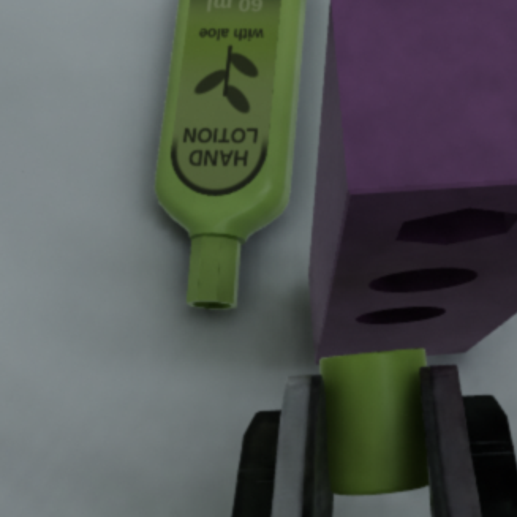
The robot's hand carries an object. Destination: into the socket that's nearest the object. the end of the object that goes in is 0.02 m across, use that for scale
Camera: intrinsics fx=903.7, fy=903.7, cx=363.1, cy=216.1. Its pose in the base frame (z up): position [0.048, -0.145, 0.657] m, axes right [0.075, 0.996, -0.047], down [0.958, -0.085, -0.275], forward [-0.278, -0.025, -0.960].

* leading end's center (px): (372, 353)
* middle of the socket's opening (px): (423, 280)
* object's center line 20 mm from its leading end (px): (383, 464)
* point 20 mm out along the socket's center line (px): (434, 386)
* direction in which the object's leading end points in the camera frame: [-0.10, -0.98, 0.18]
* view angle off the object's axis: 88 degrees
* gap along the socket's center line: 13 mm
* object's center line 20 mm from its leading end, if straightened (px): (382, 465)
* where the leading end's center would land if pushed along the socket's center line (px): (365, 284)

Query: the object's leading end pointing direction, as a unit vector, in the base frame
[-0.99, -0.02, 0.10]

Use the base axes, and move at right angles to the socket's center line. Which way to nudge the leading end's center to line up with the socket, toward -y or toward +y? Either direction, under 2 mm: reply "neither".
+y

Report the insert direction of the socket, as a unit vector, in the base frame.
[-1.00, -0.01, 0.00]

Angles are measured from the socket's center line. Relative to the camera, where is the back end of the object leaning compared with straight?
Away from the camera

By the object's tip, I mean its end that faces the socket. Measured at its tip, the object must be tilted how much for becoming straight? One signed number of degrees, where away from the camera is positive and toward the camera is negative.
+6°
